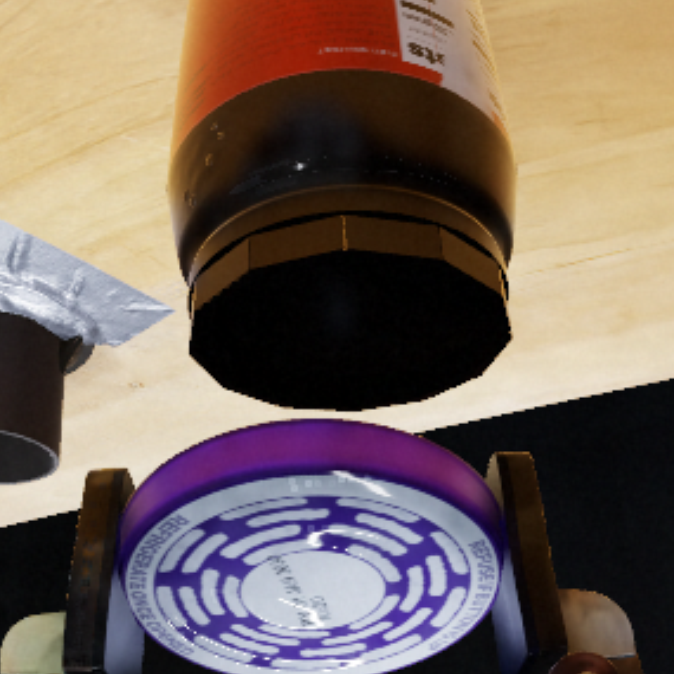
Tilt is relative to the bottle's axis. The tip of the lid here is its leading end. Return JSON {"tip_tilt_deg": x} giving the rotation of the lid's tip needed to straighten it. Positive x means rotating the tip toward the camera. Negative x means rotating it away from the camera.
{"tip_tilt_deg": 21}
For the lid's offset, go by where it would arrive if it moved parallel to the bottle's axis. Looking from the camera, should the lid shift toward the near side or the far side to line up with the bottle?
Near side
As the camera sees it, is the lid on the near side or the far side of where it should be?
the far side
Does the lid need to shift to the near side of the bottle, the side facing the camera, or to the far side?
near
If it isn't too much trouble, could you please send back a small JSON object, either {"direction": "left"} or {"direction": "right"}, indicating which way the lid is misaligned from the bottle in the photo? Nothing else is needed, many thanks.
{"direction": "left"}
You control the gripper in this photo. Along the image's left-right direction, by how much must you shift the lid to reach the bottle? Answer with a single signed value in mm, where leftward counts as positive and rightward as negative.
-8.7 mm
